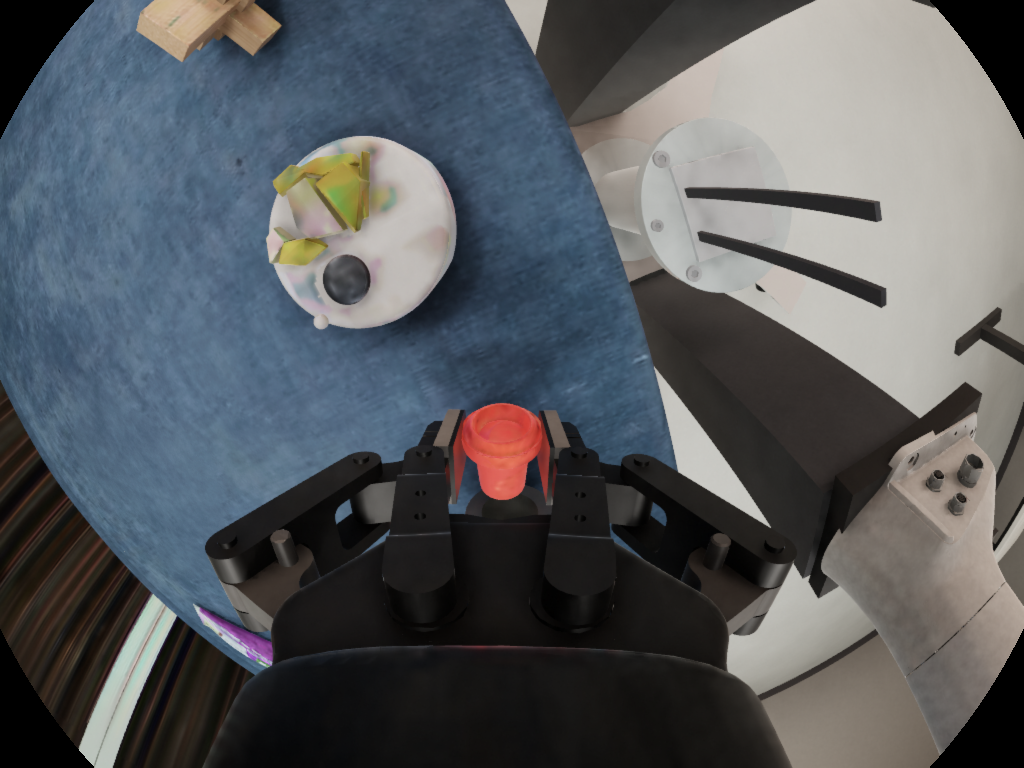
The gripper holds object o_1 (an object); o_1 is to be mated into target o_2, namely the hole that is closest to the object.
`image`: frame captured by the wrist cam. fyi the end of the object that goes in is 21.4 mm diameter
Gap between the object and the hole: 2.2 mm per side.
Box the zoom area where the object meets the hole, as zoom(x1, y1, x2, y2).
zoom(420, 400, 610, 590)
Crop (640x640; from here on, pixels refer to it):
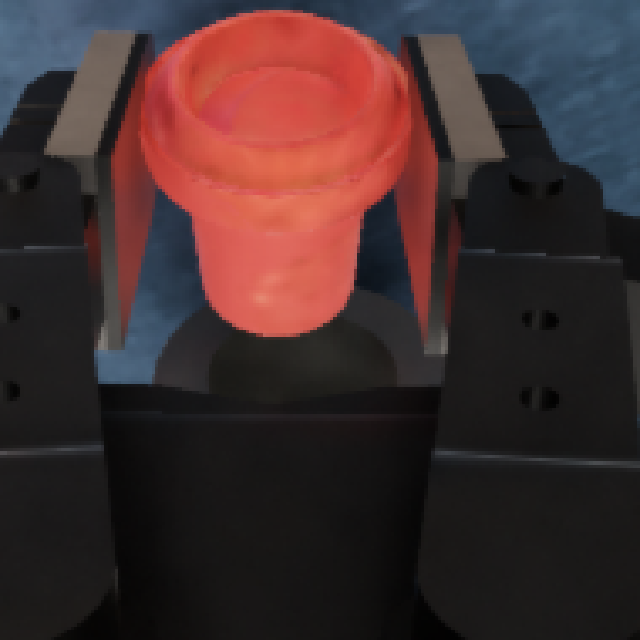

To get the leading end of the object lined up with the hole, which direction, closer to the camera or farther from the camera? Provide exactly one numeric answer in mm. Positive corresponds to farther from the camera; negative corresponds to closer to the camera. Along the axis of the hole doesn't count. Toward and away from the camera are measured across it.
0.2

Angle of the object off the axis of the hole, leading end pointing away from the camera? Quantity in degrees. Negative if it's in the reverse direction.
7.8

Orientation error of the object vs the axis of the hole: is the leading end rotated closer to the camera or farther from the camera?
farther

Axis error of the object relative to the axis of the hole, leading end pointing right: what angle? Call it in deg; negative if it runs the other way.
-0.2
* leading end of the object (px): (278, 286)
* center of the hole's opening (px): (302, 375)
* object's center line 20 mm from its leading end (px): (276, 175)
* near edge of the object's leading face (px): (278, 343)
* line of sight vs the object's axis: 40.8°
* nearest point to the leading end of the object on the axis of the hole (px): (302, 285)
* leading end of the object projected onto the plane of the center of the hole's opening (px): (280, 376)
